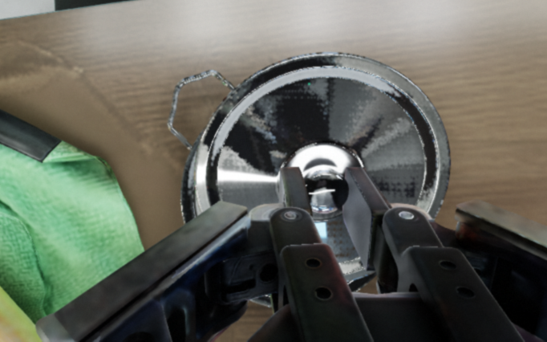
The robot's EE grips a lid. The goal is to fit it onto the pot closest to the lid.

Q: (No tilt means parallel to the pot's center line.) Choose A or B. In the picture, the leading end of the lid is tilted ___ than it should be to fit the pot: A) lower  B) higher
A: B
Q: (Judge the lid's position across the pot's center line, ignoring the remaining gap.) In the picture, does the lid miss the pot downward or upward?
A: It misses upward in the picture.
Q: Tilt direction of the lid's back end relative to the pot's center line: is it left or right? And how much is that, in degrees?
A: 5.6 degrees right
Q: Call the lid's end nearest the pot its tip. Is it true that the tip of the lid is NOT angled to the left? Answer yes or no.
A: no
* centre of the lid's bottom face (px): (320, 178)
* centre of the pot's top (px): (290, 198)
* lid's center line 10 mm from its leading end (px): (324, 190)
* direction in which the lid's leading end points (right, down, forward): [0.01, -0.36, 0.93]
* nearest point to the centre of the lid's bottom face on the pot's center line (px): (289, 206)
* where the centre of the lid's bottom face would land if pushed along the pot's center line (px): (317, 174)
